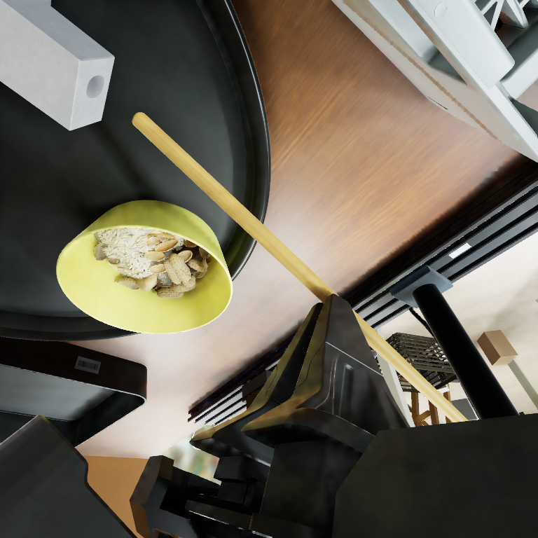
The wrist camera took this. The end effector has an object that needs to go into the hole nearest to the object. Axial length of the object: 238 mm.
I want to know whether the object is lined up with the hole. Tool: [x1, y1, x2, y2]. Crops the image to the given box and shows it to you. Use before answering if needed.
[60, 10, 220, 170]
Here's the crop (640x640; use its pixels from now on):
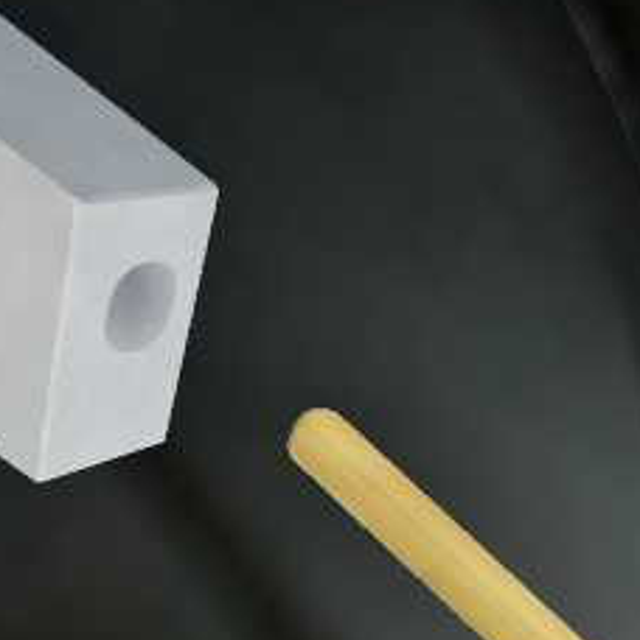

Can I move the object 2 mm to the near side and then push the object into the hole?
Not yet. Tilt the object's tail end 6° toward the top of the picture and 8° to the far side, pivoting on its leading end. Then make that move, and guide it straight in.
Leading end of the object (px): x=307, y=428
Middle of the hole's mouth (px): x=141, y=307
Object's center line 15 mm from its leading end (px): x=406, y=521
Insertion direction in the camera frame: [-0.80, -0.58, -0.18]
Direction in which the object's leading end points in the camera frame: [-0.73, -0.68, -0.06]
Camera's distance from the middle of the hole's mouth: 17.1 cm
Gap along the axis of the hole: 20 mm
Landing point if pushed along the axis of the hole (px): x=151, y=311
